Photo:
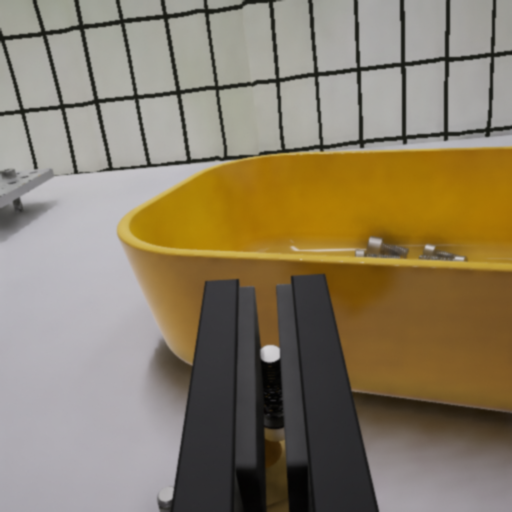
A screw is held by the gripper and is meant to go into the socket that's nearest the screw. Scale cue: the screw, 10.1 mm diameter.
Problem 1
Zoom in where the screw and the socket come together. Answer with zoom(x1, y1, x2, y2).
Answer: zoom(160, 290, 380, 510)
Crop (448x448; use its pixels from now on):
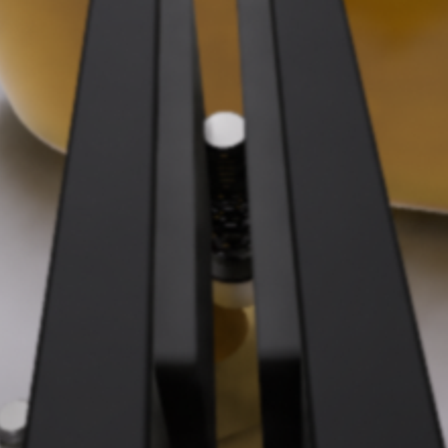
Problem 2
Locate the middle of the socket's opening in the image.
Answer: (201, 327)
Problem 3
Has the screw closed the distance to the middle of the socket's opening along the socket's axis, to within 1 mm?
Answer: no
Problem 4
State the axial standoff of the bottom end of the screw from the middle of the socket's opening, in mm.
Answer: 10
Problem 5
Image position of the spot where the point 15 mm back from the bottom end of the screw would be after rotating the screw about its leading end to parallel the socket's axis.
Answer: (225, 170)
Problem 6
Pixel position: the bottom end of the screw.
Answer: (235, 272)
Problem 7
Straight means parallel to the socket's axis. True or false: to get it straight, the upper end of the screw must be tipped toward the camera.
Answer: False
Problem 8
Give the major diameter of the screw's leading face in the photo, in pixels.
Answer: 84
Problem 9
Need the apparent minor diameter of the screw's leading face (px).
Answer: 74
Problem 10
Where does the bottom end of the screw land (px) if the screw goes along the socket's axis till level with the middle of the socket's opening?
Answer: (242, 334)
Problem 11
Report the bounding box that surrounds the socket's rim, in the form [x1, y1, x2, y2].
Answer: [154, 292, 248, 365]
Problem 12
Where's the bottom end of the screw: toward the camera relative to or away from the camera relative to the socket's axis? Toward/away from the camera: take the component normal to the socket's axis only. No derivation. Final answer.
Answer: toward
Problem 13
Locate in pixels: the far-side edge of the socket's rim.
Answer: (197, 292)
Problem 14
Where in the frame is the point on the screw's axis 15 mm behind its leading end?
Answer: (229, 195)
